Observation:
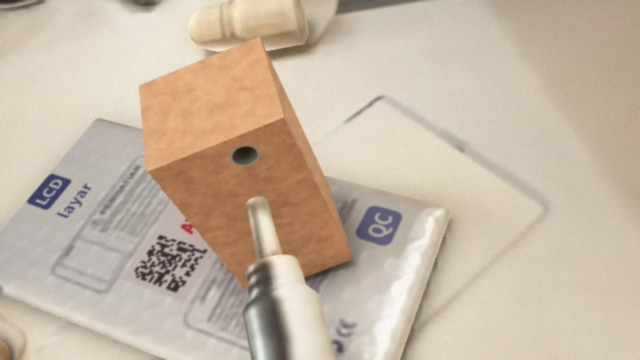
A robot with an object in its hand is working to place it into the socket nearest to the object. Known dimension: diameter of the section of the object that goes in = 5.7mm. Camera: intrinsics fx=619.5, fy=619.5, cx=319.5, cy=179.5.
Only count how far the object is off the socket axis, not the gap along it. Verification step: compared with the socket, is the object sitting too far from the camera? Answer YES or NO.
NO
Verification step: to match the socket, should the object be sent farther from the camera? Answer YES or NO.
YES
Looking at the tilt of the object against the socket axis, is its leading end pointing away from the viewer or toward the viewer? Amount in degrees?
Toward, 11 degrees
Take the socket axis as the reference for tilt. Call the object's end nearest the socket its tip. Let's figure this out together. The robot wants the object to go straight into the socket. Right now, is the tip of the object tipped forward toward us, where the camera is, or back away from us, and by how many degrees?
Forward toward us, 11 degrees.
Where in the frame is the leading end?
[256, 201]
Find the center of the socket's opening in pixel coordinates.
[244, 155]
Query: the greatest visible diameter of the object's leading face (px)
22 px
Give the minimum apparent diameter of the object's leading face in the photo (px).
10 px
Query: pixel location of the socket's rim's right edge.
[257, 152]
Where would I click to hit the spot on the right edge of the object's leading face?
[267, 199]
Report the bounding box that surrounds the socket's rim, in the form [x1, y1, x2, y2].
[232, 146, 257, 164]
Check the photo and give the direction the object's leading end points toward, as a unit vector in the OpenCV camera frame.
[-0.25, -0.84, 0.49]
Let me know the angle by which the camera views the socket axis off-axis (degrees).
46 degrees
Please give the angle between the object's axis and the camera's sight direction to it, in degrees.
61 degrees
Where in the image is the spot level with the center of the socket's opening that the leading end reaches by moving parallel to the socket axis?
[243, 143]
